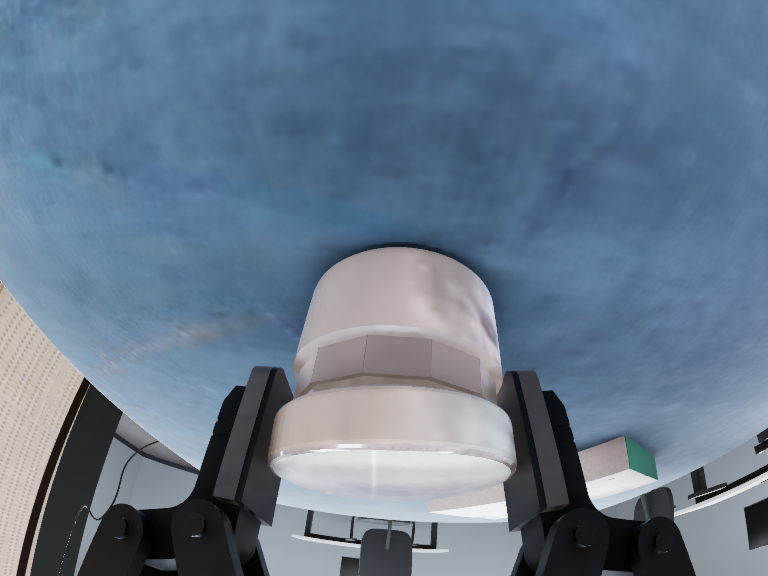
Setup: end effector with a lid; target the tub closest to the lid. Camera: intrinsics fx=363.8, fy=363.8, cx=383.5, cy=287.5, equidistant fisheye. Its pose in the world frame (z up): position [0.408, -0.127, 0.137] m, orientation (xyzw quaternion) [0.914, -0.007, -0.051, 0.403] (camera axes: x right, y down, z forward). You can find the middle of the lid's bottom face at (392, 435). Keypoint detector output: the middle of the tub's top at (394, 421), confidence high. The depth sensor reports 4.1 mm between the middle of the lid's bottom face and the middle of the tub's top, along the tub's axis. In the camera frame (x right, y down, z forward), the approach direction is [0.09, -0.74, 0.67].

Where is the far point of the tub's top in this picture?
(391, 450)

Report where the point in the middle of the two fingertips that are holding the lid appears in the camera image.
(393, 397)

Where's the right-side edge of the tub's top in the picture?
(493, 425)

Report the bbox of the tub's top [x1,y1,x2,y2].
[292, 373, 496, 450]

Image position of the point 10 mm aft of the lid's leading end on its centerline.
(391, 473)

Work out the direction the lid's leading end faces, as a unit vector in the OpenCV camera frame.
[0.03, -0.74, 0.68]

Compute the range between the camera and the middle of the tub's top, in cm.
9.5 cm

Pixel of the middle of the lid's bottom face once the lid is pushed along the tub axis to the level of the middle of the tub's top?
(393, 420)

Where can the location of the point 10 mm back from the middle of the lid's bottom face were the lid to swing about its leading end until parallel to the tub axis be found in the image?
(389, 473)

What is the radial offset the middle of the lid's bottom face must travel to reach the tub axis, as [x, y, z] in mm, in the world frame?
[0.0, -0.8, 0.0]

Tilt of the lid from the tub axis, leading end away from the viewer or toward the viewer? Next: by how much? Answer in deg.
0°

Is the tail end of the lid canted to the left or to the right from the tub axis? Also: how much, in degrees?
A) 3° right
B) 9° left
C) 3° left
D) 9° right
A

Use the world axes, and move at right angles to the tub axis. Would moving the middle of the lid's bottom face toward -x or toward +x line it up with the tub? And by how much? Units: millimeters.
0.0 mm
